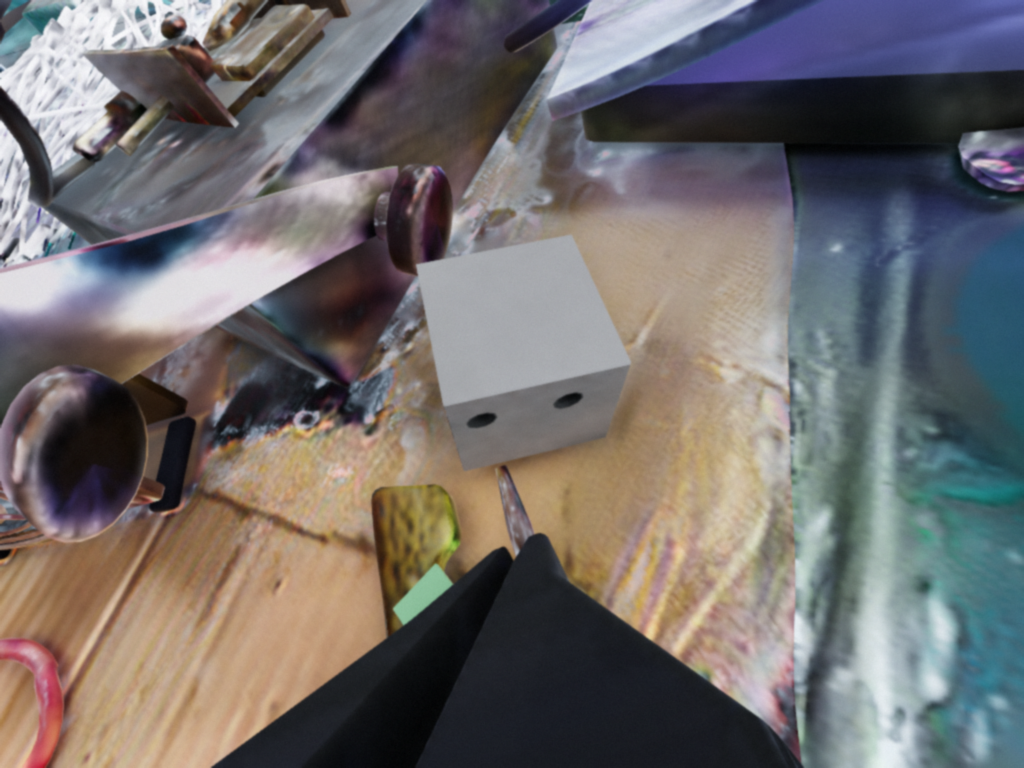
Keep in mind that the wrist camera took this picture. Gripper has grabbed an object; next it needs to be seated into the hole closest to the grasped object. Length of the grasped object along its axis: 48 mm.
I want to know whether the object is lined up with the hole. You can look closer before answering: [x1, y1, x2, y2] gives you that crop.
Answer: [390, 350, 620, 580]
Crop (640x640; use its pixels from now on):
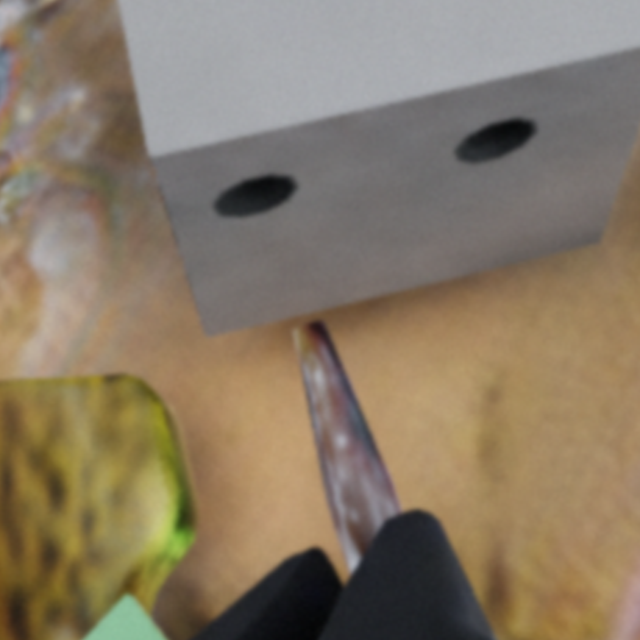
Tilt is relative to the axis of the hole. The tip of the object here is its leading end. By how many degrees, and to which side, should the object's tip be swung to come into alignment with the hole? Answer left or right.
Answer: 3 degrees, right
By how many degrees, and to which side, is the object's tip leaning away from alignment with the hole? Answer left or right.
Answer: 3 degrees, left
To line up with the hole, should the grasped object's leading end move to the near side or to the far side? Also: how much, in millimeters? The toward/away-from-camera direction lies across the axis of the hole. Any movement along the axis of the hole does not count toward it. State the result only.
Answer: 2.0 mm to the far side
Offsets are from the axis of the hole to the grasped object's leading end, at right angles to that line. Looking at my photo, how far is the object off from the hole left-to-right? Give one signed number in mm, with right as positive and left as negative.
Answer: +1.8 mm
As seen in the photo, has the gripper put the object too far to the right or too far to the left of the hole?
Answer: It has put it too far to the right.
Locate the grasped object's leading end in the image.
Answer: x=308, y=325
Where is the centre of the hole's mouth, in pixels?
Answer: x=255, y=196
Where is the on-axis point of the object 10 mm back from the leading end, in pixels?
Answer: x=343, y=440
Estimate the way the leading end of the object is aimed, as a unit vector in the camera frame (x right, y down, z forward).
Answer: [-0.29, -0.83, 0.47]
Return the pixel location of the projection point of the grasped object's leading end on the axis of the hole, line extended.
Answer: x=289, y=339
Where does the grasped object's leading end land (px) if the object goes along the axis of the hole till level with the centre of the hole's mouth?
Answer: x=272, y=181
